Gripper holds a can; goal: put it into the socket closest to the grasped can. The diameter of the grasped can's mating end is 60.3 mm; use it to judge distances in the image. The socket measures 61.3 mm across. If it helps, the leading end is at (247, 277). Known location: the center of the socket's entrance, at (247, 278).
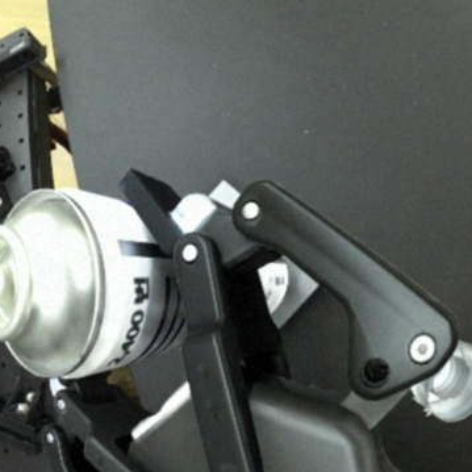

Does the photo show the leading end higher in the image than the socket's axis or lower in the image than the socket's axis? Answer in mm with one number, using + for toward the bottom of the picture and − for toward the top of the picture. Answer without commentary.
-0.4

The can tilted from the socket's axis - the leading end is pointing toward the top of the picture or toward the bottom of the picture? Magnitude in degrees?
1 degree up

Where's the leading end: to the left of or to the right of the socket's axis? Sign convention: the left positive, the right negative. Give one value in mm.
-0.5

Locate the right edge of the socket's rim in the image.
(290, 277)

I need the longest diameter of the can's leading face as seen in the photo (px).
84

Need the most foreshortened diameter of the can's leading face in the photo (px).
77

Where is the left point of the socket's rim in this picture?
(205, 278)

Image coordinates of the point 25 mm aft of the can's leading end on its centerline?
(233, 278)

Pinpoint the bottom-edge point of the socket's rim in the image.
(247, 320)

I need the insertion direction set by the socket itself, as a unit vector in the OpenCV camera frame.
[0.19, 0.16, 0.97]

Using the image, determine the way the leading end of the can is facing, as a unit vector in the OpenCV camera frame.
[0.52, 0.12, 0.85]

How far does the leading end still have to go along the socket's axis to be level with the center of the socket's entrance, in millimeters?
Can't tell exactly from nearly end-on: roughly 2 to 29 mm. A side view would settle it.

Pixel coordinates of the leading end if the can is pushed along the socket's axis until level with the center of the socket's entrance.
(248, 277)

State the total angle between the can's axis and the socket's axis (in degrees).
20
